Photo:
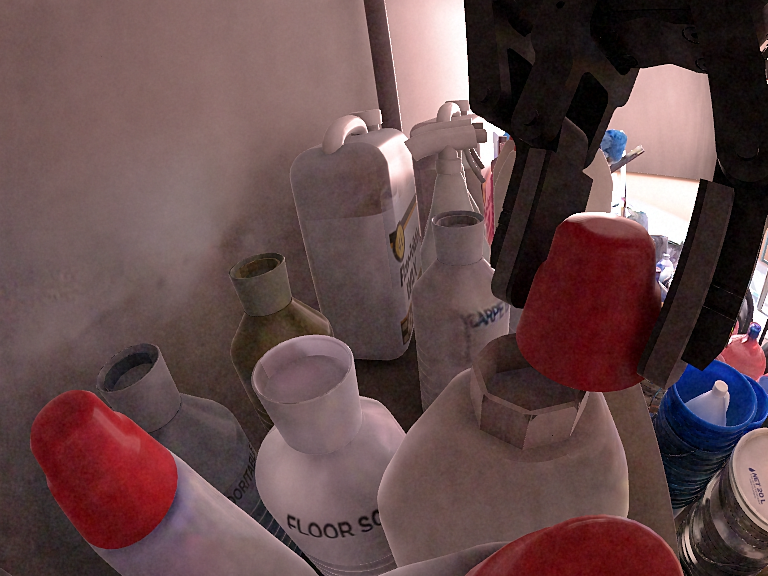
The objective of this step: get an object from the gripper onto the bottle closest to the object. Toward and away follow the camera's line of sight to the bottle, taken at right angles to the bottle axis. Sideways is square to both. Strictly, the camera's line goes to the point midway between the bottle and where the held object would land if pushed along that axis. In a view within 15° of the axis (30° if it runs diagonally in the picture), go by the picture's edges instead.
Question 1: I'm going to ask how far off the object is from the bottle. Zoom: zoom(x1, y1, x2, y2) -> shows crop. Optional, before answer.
zoom(350, 140, 740, 530)
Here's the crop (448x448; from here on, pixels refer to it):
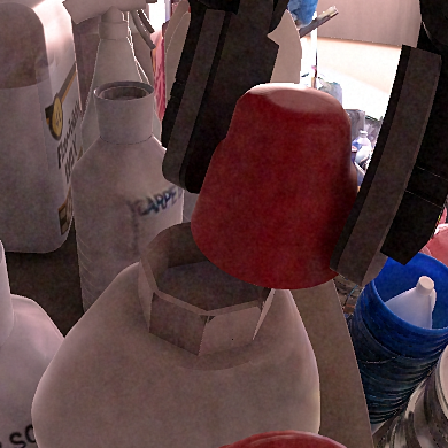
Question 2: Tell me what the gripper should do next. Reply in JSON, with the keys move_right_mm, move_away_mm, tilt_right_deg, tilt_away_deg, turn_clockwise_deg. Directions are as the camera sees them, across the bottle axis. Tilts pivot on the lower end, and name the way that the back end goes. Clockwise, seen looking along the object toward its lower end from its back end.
{"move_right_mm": -11.2, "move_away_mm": -9.4, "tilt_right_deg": 0, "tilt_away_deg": 1, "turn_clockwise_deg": 0}
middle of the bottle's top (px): x=211, y=261
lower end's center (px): x=272, y=230
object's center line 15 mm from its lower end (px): x=285, y=166
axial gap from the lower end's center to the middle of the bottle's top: 3 mm
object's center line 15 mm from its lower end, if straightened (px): x=285, y=165
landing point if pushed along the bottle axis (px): x=270, y=241
